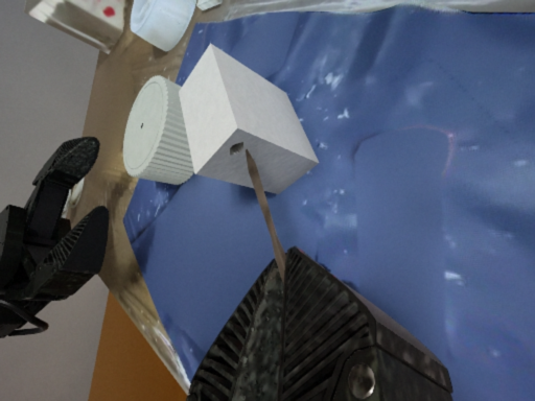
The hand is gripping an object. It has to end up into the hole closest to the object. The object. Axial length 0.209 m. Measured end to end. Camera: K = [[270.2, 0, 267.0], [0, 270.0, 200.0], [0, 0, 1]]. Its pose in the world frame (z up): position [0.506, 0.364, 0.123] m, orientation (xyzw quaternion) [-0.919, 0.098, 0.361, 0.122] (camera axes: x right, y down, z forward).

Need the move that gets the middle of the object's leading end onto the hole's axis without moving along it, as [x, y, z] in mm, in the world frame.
[-1.4, -0.4, 4.4]

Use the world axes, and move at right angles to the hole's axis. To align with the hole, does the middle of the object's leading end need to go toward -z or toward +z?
+z

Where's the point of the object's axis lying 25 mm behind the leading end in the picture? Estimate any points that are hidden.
(261, 196)

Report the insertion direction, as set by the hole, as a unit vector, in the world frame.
[-0.27, 0.96, 0.00]

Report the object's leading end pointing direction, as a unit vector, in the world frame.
[-0.28, 0.96, -0.01]

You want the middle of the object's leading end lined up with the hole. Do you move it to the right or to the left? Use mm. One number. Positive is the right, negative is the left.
-3.9

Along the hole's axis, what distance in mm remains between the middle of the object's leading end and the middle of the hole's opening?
0.1 mm

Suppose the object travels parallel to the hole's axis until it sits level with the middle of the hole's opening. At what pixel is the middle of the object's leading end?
(246, 149)

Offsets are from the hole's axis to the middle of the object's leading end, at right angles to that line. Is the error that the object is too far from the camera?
Yes

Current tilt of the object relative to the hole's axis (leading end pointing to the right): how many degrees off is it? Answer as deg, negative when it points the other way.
0

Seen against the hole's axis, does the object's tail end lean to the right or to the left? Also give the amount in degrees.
0°

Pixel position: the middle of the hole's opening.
(236, 148)

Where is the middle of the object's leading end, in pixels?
(246, 149)

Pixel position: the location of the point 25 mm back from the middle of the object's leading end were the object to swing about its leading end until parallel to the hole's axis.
(261, 197)

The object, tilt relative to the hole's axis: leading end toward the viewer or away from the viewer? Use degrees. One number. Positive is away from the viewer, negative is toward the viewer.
1
